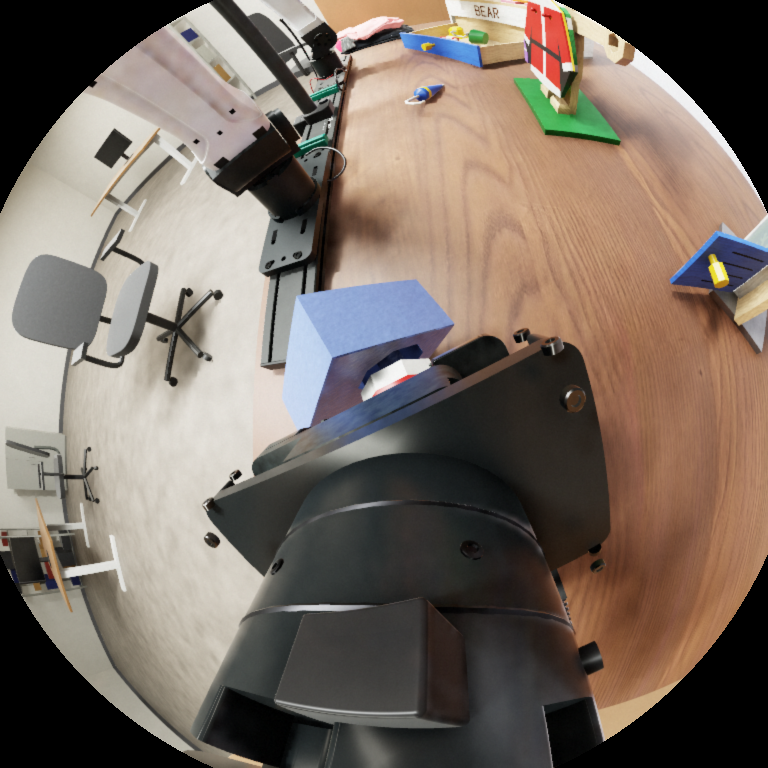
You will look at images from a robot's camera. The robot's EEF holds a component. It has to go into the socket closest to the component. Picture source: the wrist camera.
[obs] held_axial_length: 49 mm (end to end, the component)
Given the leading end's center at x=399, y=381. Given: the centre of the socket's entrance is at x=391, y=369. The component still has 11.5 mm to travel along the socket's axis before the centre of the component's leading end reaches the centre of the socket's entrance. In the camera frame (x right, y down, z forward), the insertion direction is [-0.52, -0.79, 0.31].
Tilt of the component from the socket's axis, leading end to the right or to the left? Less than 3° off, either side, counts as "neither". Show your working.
Leading end at x=399, y=381
10 mm back along its center line: x=405, y=397
If it were straight, that would be at x=409, y=396
The difference has a component of 3.6 px to the left
At about 1.91 px/mm, that's 3.6 / 1.91 = 1.9 mm
Its tail end leans asin(1.9 / 10) = 11° that way, so its leading end points to the right
So: right

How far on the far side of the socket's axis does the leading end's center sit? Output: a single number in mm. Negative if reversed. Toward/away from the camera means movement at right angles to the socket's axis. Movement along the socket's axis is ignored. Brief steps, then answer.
Leading end at x=399, y=381, socket at x=391, y=369
Gap along the axis ≈ 11.5 mm
Pushed straight in, it lands at x=388, y=364
Its miss has a component of 5.9 px nearer to the camera
Scale that way ≈ 0.61 px/mm
Offset = 5.9 / 0.61 = 9.7 mm
So: -9.7

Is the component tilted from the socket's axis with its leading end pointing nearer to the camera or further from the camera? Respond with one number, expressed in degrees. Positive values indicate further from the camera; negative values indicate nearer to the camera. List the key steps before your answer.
If it were straight, the component would be seen about 73° from end-on
It's seen about 63° from end-on
Its tail end leans 73 - 63 = 10° nearer to the camera, so its leading end points further from the camera
So: 10

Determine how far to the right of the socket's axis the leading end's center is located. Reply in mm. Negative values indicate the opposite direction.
-0.2
